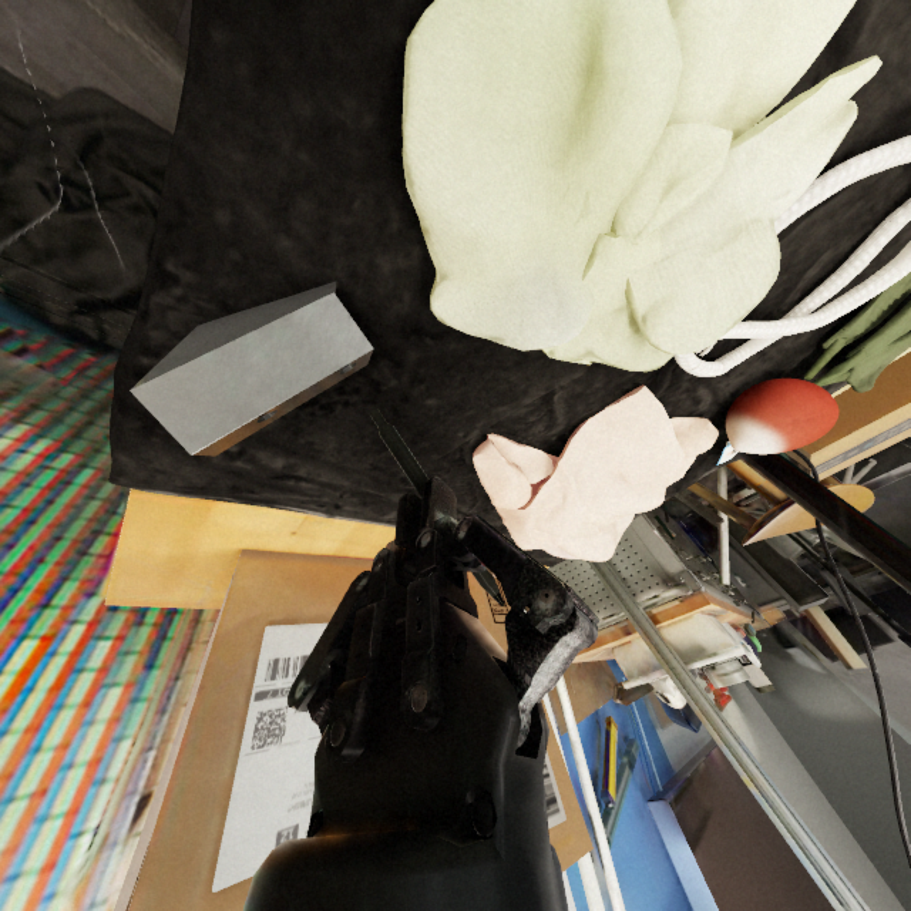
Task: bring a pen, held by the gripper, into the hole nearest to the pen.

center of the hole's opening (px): (348, 368)
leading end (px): (373, 411)
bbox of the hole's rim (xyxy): [340, 362, 356, 374]
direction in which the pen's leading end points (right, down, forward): [-0.55, -0.83, -0.07]
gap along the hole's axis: 27.1 mm
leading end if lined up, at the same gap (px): (378, 408)
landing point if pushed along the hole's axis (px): (344, 372)

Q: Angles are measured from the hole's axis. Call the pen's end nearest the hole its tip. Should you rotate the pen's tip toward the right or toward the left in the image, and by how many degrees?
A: Toward the left, 3°

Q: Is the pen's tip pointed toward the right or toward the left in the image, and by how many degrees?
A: Toward the right, 3°

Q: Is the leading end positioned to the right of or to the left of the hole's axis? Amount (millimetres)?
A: left, 3.2 mm

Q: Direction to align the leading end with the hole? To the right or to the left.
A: right

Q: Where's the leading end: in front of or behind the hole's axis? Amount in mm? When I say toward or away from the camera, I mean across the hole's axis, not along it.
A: Can't tell exactly from this view: somewhere between 0.0 mm and 15.0 mm behind. A closer look or another angle would help.

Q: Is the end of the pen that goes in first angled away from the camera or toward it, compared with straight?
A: away
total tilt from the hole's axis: 9°
